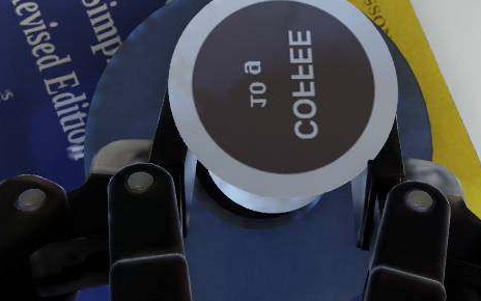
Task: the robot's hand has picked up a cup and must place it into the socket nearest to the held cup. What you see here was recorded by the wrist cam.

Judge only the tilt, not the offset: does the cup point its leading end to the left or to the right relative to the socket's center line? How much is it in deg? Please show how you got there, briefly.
Leading end at (272, 145)
30 mm back along its center line: (279, 109)
If it were straight, that would be at (272, 145)
The difference has a component of 6.5 px to the right
At about 4.36 px/mm, that's 6.5 / 4.36 = 1.5 mm
Its rear end leans asin(1.5 / 30) = 3° that way, so its leading end points to the left
Answer: left, 3°
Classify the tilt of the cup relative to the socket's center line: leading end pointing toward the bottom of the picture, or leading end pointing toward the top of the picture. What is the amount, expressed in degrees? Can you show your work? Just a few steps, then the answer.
Leading end at (272, 145)
30 mm back along its center line: (279, 109)
If it were straight, that would be at (272, 145)
The difference has a component of 35.5 px toward the top of the picture
At about 4.37 px/mm, that's 35.5 / 4.37 = 8.1 mm
Its rear end leans asin(8.1 / 30) = 16° that way, so its leading end points toward the bottom of the picture
Answer: down, 16°
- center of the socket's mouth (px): (258, 150)
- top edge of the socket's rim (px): (258, 72)
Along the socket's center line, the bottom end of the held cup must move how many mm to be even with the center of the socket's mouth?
Unclear when looking along the axis: probably 4 to 25 mm. A side view would help.
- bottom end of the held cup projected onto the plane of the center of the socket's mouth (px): (271, 145)
